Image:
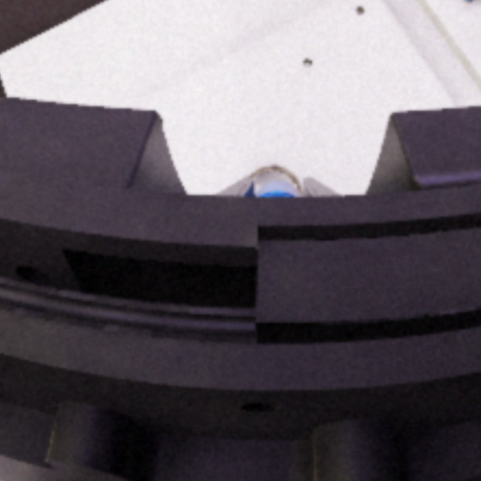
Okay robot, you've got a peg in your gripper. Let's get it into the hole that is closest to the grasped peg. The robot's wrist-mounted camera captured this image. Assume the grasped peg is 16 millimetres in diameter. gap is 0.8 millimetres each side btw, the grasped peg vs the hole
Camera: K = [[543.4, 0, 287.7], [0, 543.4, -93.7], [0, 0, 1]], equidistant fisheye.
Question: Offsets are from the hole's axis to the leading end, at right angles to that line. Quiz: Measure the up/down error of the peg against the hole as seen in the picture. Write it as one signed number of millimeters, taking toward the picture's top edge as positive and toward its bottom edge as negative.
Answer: -3 mm
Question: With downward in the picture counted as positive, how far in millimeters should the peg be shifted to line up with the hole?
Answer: -3 mm
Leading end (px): (278, 203)
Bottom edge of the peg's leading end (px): (278, 225)
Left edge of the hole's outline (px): (247, 193)
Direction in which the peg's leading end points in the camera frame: [-0.01, 0.43, 0.90]
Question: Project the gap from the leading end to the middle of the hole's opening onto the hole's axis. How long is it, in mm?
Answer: Can't tell exactly from nearly end-on: about 0 to 22 mm. A look from the side would help.
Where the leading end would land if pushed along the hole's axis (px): (278, 202)
